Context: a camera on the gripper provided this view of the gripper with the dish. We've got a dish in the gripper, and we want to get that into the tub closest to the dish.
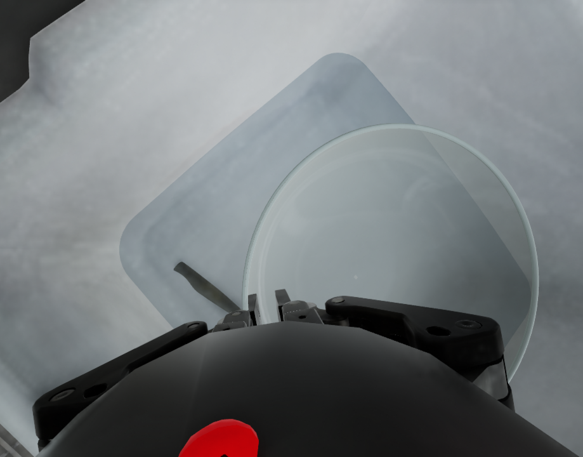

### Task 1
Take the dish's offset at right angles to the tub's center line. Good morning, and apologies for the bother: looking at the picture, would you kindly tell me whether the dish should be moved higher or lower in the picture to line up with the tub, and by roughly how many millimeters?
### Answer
Lower, by 3.2 mm
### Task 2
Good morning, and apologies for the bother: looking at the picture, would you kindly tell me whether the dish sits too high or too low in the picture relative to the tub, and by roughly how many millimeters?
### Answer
Too high, by 3.2 mm
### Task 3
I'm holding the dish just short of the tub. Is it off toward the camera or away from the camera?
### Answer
It's off toward the camera.
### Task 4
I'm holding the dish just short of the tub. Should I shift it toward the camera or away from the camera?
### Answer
I should shift it away from the camera.
